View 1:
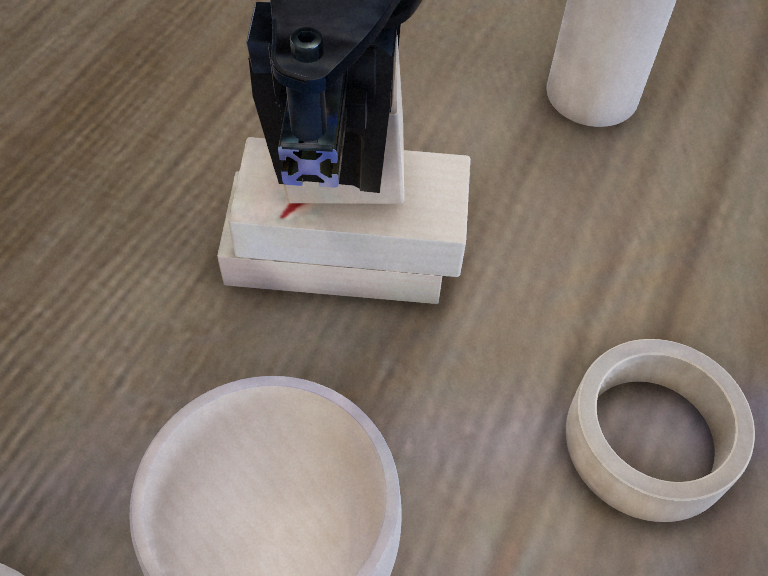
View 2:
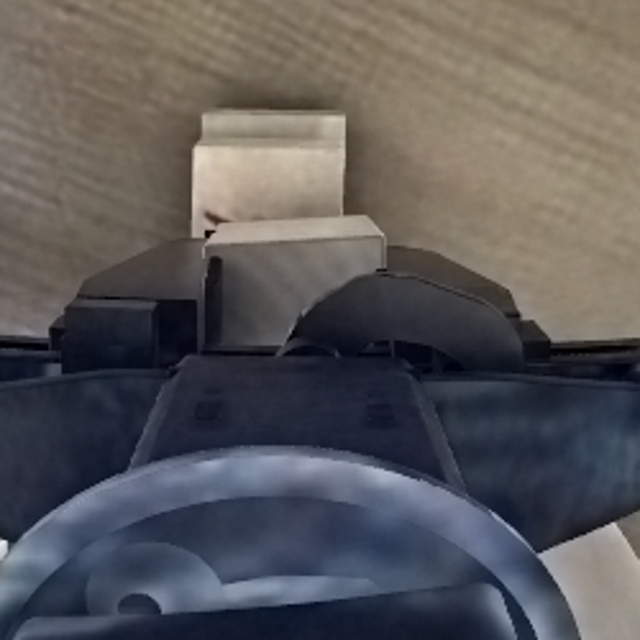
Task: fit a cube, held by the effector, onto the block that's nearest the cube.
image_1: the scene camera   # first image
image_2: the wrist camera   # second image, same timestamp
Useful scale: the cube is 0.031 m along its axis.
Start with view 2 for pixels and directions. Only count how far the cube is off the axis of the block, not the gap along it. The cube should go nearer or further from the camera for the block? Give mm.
Further, 2.4 mm.

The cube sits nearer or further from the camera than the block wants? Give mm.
Nearer, 2.4 mm.

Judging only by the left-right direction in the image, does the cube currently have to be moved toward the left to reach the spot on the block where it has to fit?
Yes

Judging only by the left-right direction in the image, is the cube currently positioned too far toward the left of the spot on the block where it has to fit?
No

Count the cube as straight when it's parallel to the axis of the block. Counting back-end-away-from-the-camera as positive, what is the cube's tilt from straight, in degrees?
-5 degrees

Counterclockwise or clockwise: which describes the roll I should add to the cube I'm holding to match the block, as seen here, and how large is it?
Clockwise, 3°.

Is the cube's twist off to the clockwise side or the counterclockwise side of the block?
counterclockwise

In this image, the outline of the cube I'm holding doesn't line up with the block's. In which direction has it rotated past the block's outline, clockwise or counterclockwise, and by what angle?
Counterclockwise, 3°.
